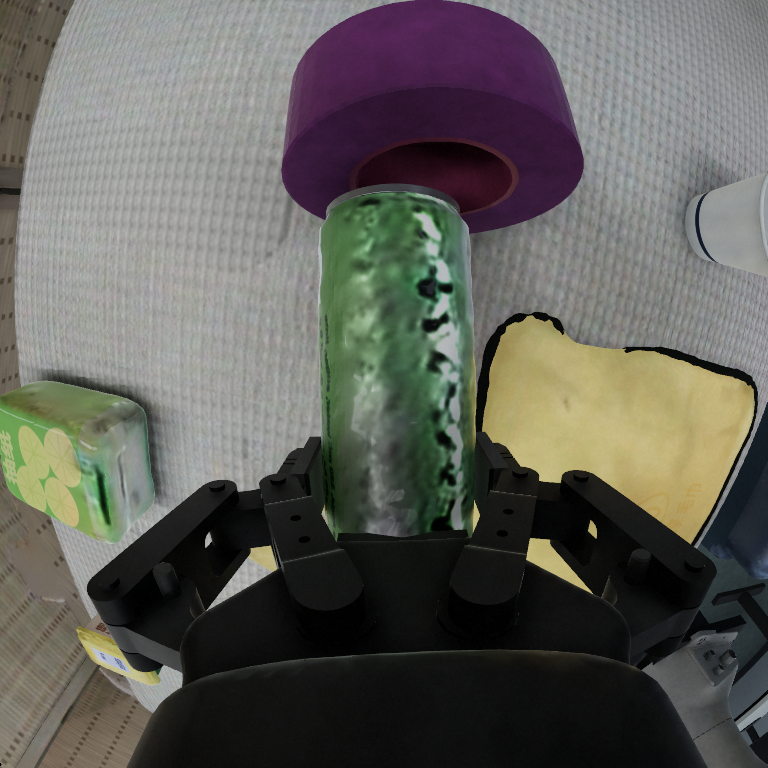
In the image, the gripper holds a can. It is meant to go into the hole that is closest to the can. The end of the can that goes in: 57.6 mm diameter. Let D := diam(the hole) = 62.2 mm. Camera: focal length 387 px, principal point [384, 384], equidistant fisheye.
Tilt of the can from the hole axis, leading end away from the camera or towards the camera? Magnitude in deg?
Towards, 1.4 degrees

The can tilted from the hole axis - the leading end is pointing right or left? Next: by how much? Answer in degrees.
Left, 0.1 degrees

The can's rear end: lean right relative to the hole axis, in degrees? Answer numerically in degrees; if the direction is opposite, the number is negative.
0.1
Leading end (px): [392, 213]
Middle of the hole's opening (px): [433, 185]
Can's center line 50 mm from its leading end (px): [396, 340]
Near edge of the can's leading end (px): [387, 183]
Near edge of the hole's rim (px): [436, 140]
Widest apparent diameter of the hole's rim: 157 px
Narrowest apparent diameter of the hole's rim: 74 px
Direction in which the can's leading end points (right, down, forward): [-0.02, -1.00, -0.03]
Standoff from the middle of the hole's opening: 12.4 mm
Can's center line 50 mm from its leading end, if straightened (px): [395, 339]
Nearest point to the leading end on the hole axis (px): [435, 212]
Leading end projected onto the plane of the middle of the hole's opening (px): [392, 186]
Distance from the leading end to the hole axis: 16.6 mm
